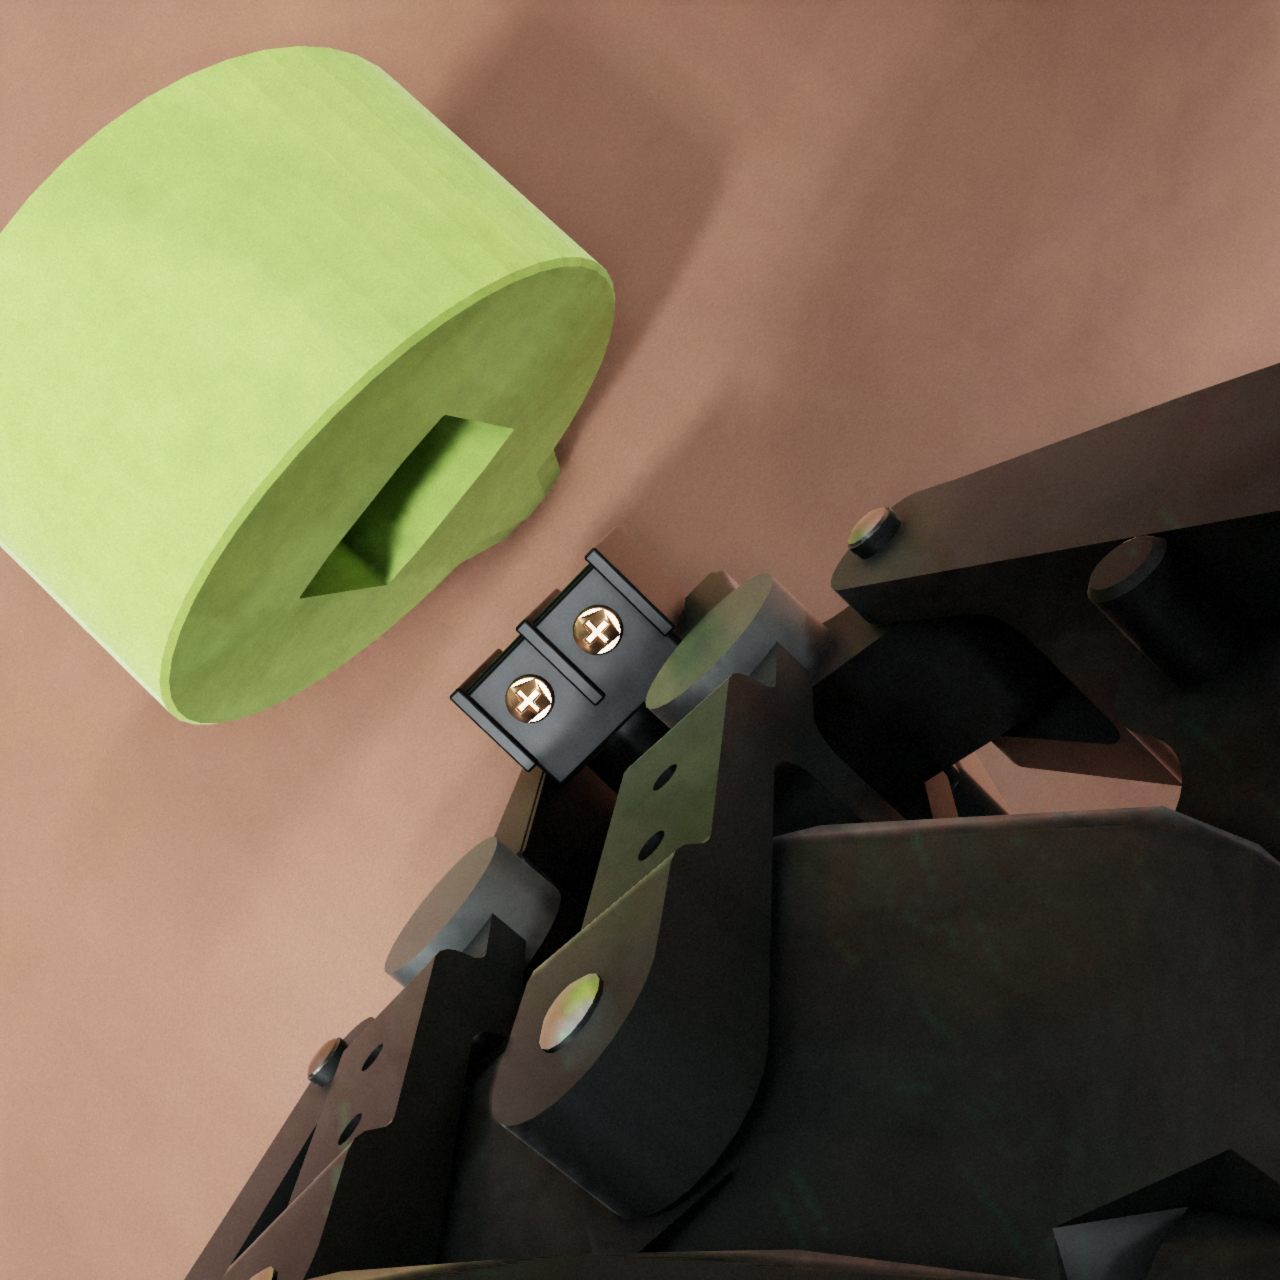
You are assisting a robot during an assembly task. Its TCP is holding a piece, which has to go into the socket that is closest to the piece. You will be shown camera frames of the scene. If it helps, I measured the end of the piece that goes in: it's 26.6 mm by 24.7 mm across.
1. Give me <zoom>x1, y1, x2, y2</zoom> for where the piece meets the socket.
<zoom>290, 260, 860, 830</zoom>
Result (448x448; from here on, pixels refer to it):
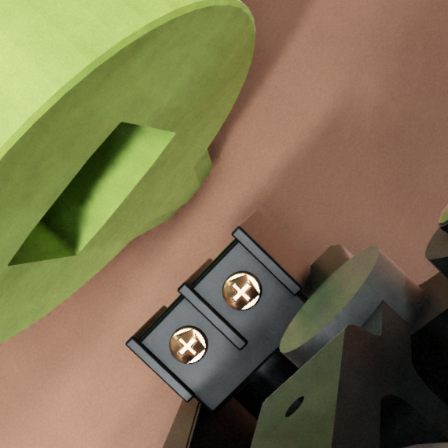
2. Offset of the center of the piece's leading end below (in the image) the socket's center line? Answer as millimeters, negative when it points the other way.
-1.8
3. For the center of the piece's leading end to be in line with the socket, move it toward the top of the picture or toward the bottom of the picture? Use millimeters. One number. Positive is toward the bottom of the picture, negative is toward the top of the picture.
+1.8
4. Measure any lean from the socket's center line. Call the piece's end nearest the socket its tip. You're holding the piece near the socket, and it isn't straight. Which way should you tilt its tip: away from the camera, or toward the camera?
away
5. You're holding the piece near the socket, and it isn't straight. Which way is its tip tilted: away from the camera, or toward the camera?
toward
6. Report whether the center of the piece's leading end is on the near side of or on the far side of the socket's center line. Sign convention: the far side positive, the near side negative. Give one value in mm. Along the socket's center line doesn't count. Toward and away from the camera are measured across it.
+5.2
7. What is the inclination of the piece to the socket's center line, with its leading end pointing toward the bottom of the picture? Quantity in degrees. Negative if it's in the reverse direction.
-1
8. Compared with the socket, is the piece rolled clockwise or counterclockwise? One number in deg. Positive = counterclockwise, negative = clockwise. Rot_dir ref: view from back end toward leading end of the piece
0
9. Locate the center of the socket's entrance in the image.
(96, 195)
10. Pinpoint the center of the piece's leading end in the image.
(194, 272)
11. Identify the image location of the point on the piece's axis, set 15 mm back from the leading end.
(258, 334)
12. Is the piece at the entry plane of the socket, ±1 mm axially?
no
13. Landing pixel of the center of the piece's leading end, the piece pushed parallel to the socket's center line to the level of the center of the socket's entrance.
(110, 194)
